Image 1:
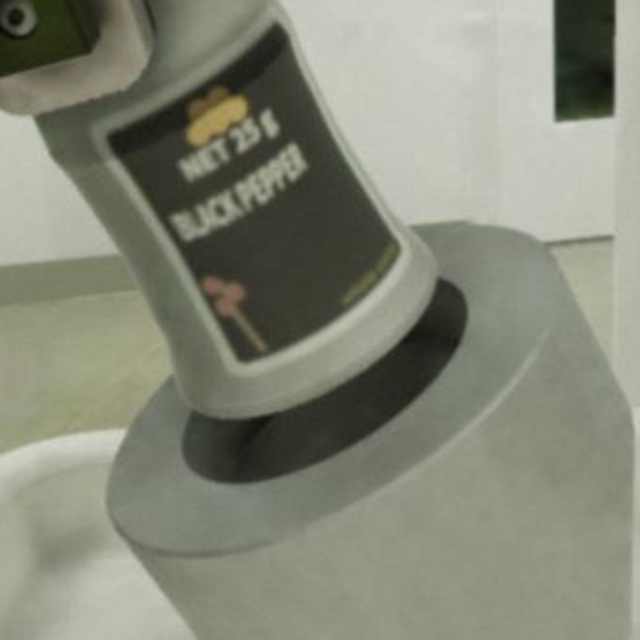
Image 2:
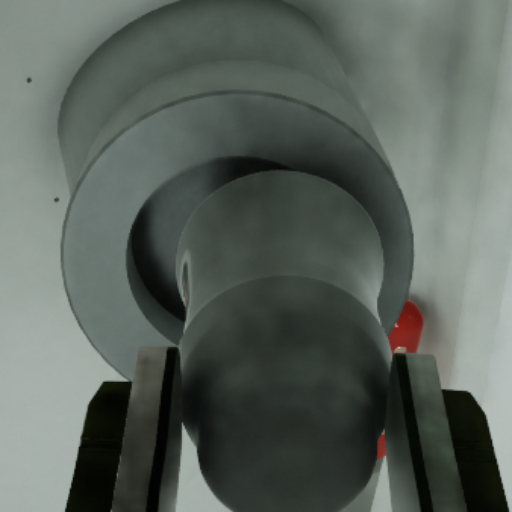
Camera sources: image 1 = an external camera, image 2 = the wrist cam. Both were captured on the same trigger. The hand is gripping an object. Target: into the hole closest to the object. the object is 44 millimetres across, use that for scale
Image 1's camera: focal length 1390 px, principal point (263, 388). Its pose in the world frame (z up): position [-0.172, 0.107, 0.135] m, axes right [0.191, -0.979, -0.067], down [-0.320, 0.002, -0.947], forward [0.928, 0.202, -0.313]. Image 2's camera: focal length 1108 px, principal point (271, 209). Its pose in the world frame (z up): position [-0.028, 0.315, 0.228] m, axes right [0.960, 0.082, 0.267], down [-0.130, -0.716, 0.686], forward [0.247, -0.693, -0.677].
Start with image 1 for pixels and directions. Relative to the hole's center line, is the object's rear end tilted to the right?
yes
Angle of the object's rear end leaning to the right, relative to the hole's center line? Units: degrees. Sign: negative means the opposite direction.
+2
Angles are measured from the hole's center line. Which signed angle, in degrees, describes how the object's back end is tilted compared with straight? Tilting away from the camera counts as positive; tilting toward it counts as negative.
-2°
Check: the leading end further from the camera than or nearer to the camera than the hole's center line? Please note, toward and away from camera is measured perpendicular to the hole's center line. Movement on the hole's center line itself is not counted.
further
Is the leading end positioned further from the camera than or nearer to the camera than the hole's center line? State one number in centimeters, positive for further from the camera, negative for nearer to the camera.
+0.86
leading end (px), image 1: (307, 328)
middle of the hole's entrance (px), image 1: (320, 373)
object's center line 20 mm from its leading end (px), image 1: (247, 222)
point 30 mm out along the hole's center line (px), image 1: (218, 211)
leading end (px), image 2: (279, 264)
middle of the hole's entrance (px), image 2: (238, 262)
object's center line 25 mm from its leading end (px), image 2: (282, 322)
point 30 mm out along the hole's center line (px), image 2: (239, 325)
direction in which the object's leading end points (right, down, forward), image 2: [-0.01, -0.39, 0.92]
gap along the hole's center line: 0.36 cm
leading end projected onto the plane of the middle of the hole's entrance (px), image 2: (278, 258)
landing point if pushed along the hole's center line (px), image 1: (319, 346)
